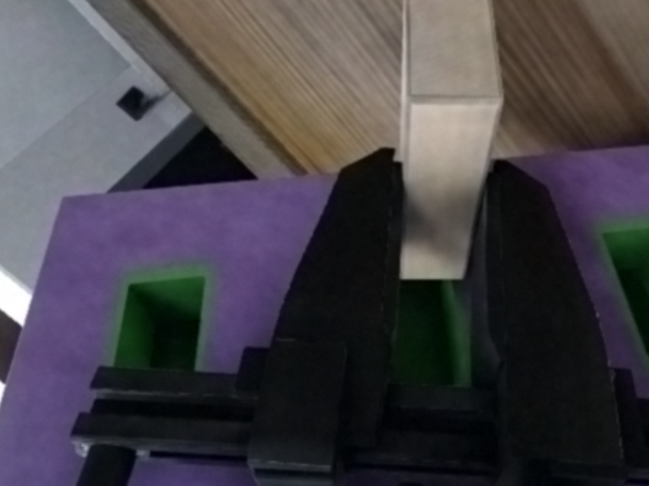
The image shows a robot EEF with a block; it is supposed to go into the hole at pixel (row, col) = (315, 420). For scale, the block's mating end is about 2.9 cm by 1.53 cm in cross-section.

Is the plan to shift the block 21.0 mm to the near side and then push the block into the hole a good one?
No. Turn the block 7° counterclockwise, as seen from its back end. Then make that move, and guide it straight in.
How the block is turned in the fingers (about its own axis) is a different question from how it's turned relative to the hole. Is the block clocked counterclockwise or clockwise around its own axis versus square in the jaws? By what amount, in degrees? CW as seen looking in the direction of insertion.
Counterclockwise, 4°
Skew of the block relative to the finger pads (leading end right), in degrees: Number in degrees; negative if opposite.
0
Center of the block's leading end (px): (430,223)
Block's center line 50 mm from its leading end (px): (446,80)
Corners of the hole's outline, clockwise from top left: (377,257), (446,249), (469,382), (390,393)
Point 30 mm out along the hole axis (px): (427,249)
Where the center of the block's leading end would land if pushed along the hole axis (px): (429,231)
